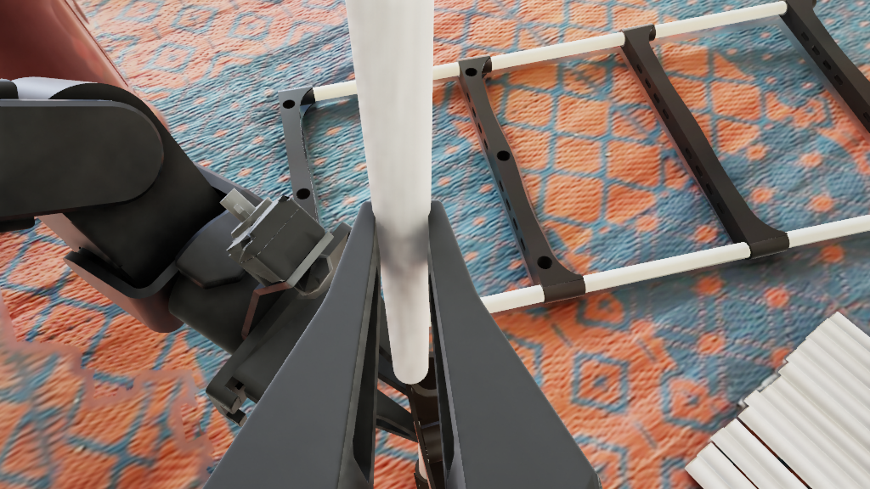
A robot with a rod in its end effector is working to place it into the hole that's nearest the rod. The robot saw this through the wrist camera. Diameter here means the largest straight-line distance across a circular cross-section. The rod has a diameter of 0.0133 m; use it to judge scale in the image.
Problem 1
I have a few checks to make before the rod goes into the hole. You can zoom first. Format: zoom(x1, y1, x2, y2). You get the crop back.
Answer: zoom(350, 310, 480, 440)
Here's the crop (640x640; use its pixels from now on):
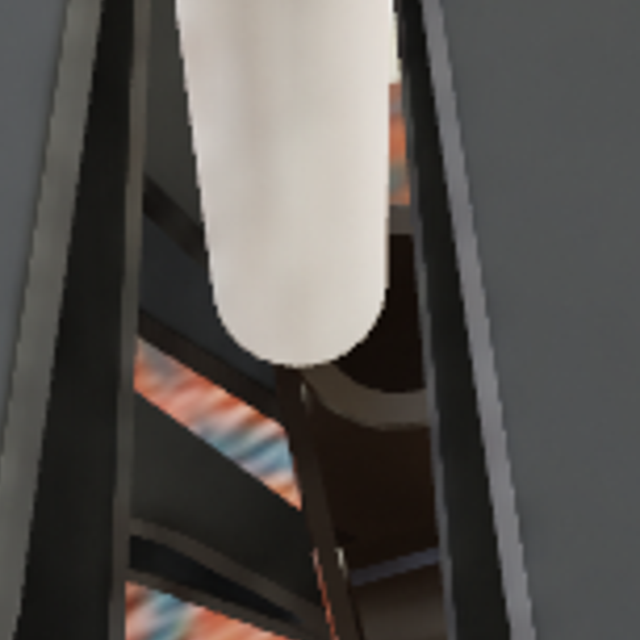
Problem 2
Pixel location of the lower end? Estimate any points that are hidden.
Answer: [299, 282]
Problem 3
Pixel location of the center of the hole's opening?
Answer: [397, 312]
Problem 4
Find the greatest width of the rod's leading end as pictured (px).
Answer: 172 px
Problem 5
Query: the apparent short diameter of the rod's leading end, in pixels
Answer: 163 px
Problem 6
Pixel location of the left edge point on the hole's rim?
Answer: [314, 315]
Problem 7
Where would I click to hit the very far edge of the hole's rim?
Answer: [394, 234]
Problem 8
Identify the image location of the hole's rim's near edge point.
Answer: [400, 393]
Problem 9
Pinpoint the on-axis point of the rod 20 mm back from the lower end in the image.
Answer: [294, 185]
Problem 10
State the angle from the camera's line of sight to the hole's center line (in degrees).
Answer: 20 degrees
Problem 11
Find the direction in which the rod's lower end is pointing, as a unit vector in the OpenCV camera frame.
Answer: [-0.01, 0.52, 0.85]
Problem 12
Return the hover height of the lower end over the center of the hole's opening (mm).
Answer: 13 mm
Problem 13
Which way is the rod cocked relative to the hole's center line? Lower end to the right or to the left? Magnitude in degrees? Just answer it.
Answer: 0 degrees
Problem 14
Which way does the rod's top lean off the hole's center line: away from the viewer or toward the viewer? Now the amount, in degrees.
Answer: Toward, 1 degree
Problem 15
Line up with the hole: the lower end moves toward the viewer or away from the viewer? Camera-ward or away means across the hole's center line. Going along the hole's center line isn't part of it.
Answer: Away
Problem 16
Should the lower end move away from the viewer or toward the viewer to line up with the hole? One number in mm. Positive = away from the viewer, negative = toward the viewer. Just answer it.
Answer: 2
